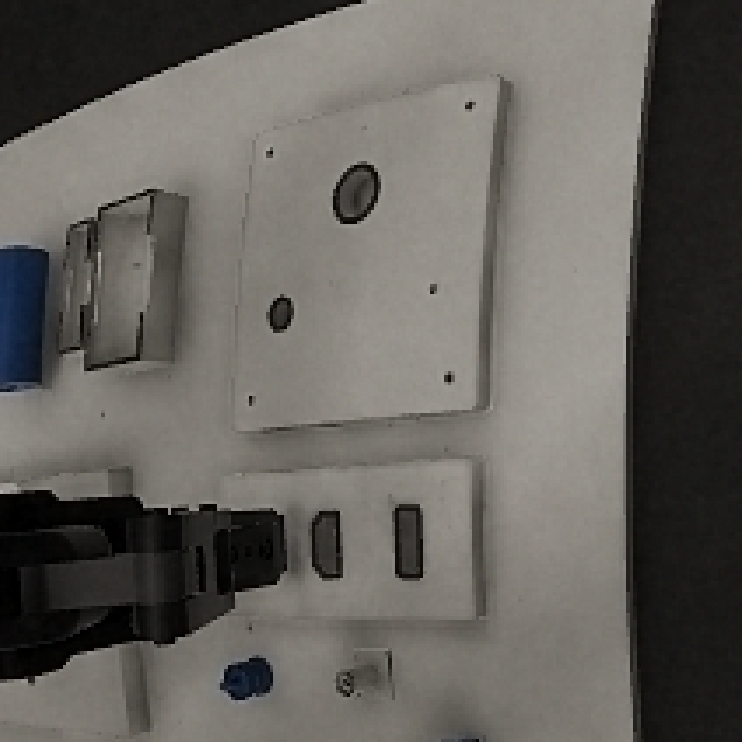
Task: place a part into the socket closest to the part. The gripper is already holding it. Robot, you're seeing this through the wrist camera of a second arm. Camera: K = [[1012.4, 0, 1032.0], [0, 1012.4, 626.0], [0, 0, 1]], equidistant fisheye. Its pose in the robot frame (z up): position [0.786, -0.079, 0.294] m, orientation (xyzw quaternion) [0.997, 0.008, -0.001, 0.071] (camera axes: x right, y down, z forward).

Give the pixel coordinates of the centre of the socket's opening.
(325, 544)
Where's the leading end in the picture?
(276, 542)
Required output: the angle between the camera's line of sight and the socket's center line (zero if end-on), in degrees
40
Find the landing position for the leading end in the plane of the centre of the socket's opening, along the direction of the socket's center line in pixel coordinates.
(336, 535)
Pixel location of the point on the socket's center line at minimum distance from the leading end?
(266, 552)
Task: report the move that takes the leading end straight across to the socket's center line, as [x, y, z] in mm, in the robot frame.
[-5.0, -2.9, 0.0]
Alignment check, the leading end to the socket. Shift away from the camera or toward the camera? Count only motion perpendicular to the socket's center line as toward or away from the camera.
away
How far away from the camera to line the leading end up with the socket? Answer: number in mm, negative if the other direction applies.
5
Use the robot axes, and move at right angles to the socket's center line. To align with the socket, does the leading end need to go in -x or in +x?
-x
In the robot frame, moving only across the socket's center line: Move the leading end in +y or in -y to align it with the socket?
-y
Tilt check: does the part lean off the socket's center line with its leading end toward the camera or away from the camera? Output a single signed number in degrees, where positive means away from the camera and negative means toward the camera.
0
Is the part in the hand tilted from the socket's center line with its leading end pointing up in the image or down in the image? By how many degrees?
1° up
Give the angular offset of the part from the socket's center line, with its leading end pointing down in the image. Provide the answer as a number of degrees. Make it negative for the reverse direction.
-1
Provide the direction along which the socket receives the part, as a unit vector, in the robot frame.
[0.00, 0.00, -1.00]
